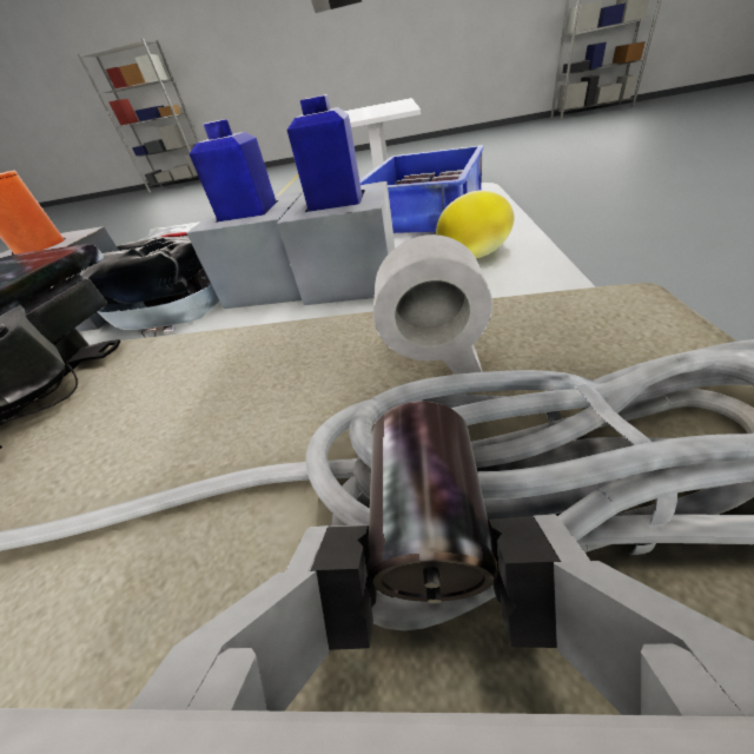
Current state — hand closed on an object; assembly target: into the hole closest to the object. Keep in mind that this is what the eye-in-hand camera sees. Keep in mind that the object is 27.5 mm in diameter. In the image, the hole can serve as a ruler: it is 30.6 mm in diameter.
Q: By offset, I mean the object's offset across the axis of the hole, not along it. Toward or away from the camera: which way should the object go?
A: Toward the camera

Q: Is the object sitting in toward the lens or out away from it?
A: out

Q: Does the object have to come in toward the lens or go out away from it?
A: in

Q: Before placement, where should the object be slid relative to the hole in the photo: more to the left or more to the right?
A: It should be slid more to the right.

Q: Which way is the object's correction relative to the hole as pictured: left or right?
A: Right
